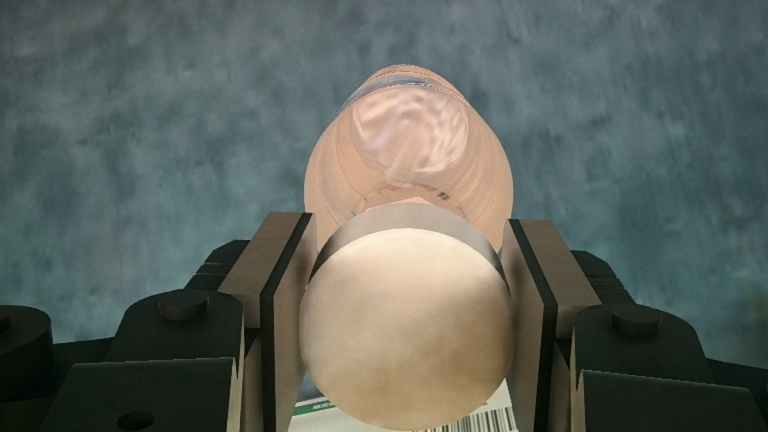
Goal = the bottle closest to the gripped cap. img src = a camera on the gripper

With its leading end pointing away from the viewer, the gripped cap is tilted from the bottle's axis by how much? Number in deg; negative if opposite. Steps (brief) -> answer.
If it were straight, the gripped cap would be seen about 19° from end-on
It's seen about 22° from end-on
Its back end leans 22 - 19 = 3° away from the viewer, so its leading end points toward the viewer
So: -3
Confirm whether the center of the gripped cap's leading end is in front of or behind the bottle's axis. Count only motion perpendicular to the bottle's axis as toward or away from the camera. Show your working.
Leading end at (407, 297), bottle at (408, 262)
Gap along the axis ≈ 24.5 mm
Pushed straight on, it lands at (407, 254)
Its miss has a component of 8.6 px toward the viewer
Scale that way ≈ 5.26 px/mm
Offset = 8.6 / 5.26 = 1.6 mm
So: in front
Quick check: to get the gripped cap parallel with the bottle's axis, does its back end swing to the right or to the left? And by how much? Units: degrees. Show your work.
Leading end at (407, 297)
10 mm back along its center line: (407, 324)
If it were straight, that would be at (407, 320)
The difference has a component of 0.3 px to the left
At about 7.08 px/mm, that's 0.3 / 7.08 = 0.0 mm
Its back end leans asin(0.0 / 10) = 0° that way
So: 0°
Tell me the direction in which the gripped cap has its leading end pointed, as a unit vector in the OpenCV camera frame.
[0.03, -0.28, 0.96]
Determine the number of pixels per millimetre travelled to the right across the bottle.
5.5
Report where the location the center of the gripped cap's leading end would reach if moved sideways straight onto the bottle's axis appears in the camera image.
(407, 308)
